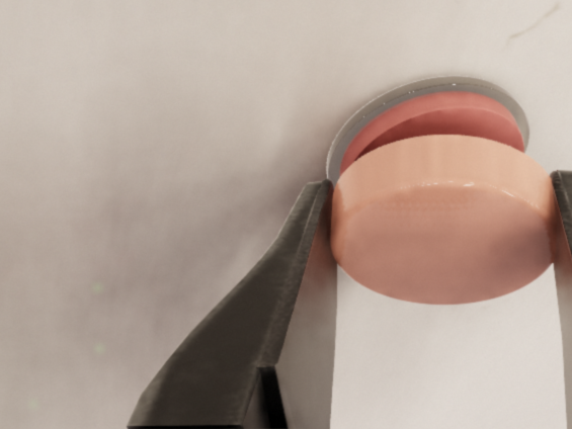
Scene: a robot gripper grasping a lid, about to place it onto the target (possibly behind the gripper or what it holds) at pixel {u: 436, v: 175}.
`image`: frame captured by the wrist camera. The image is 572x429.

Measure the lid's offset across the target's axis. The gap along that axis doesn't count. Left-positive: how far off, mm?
0.7 mm
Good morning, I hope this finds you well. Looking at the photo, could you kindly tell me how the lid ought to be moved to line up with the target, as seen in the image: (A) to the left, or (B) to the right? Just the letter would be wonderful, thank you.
B
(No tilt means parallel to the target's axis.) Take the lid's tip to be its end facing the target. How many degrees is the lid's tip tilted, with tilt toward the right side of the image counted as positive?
15°
